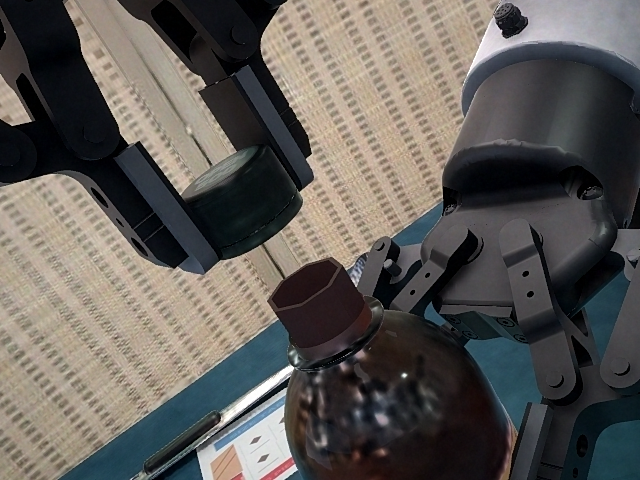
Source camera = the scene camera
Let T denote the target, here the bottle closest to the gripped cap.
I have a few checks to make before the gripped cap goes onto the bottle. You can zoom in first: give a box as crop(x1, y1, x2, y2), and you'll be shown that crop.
crop(160, 160, 400, 400)
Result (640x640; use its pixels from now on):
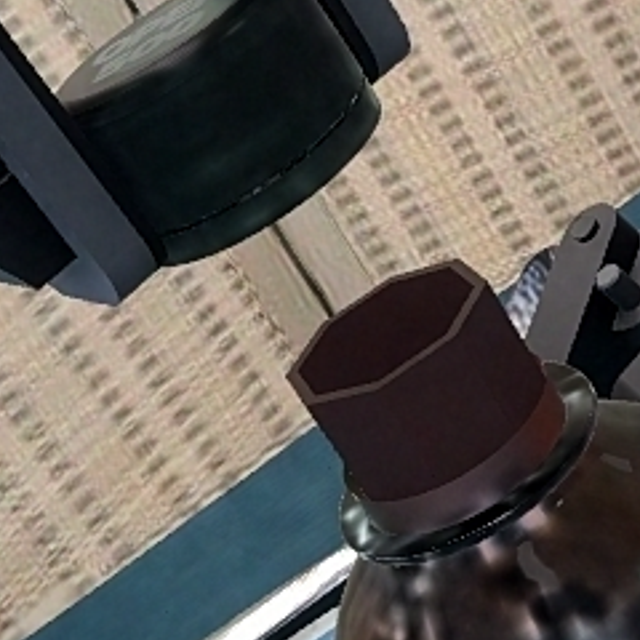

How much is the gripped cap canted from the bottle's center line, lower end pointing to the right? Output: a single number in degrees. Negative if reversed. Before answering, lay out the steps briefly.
Lower end at (262, 179)
10 mm back along its center line: (209, 102)
If it were straight, that would be at (211, 100)
The difference has a component of 2.6 px to the left
At about 9.78 px/mm, that's 2.6 / 9.78 = 0.3 mm
Its upper end leans asin(0.3 / 10) = 2° that way, so its lower end points to the right
Answer: 2

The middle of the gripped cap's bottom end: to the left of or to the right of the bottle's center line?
left

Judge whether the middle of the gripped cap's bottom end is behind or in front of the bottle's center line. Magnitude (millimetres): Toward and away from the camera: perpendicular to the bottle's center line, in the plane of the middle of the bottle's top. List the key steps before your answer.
Lower end at (262, 179), bottle at (384, 329)
Gap along the axis ≈ 19.8 mm
Pushed straight on, it lands at (357, 326)
Its miss has a component of 17.4 px away from the viewer
Scale that way ≈ 3.63 px/mm
Offset = 17.4 / 3.63 = 4.8 mm
Answer: behind, 4.8 mm
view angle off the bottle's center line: 67 degrees
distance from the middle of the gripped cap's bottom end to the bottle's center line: 5.3 mm
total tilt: 2 degrees
